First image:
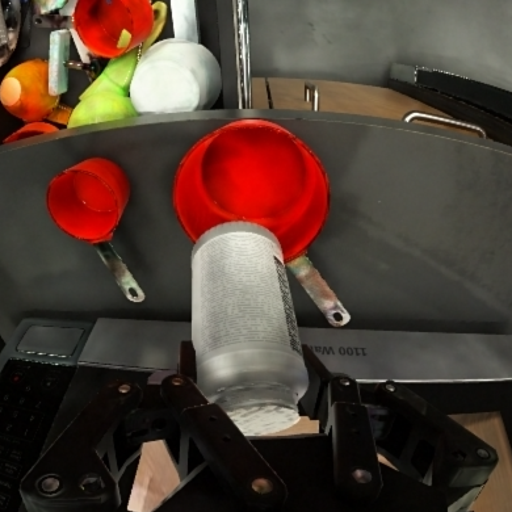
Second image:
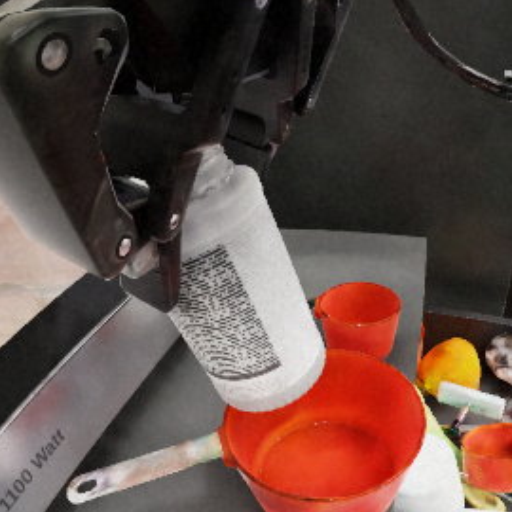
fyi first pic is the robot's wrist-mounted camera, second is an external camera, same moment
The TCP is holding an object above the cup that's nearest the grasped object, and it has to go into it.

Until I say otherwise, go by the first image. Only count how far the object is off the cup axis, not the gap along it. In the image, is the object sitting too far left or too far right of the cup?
Left
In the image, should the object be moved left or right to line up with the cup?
Right
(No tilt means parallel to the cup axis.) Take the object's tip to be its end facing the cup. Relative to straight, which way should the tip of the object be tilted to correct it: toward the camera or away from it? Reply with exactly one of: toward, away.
away
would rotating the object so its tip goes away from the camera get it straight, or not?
yes
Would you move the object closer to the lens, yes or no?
Yes
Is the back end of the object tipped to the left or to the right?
right
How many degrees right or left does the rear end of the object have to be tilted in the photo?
9° left.
